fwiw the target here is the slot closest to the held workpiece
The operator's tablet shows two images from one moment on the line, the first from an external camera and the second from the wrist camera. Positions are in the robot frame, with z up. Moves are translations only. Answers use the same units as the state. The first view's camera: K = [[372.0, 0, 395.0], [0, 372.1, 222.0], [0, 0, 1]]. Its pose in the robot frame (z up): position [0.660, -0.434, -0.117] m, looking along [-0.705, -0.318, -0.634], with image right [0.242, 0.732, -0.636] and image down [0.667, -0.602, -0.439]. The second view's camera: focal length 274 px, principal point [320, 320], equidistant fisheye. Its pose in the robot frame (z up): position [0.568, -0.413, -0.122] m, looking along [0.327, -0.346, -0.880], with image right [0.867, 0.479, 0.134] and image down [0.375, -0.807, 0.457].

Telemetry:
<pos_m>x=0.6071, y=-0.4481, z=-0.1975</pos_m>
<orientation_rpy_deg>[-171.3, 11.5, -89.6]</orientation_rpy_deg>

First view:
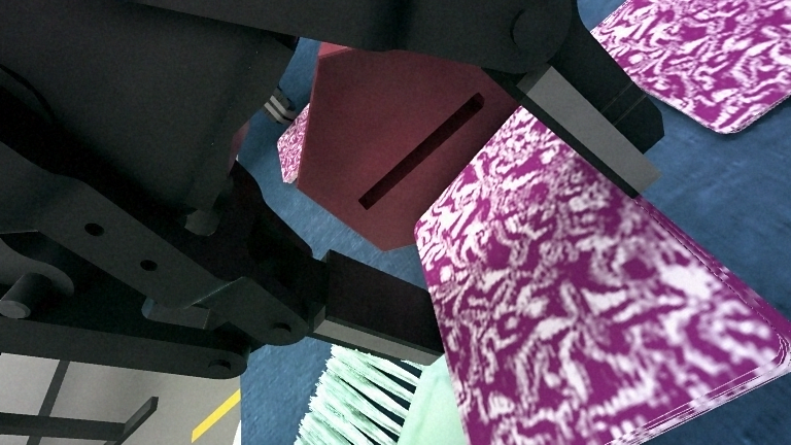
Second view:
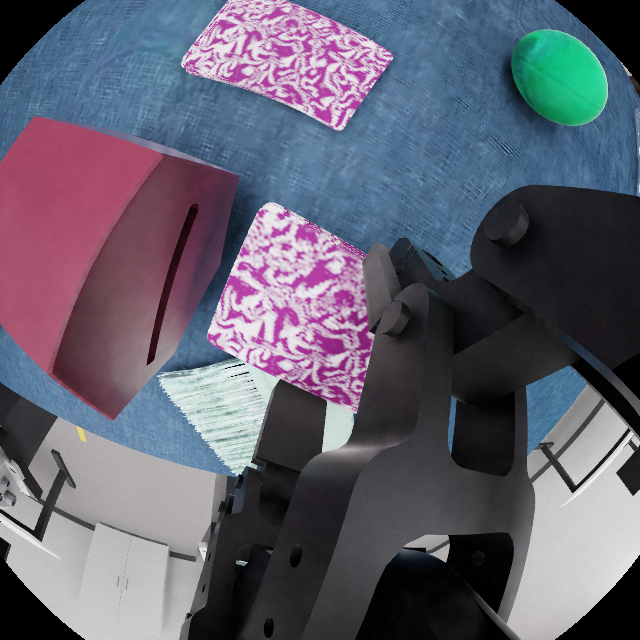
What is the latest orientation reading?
[-171.3, 11.5, -89.6]

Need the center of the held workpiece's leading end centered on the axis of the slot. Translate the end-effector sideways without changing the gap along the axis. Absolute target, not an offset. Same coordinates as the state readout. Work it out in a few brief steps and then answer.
Now at x=0.6071, y=-0.4481, z=-0.1975
Move by x=-0.0020, y=-0.0107, z=0.0099
x: 0.6071 - 0.0020 = 0.6051
y: -0.4481 - 0.0107 = -0.4588
z: -0.1975 + 0.0099 = -0.1876
So: x=0.6051, y=-0.4588, z=-0.1876
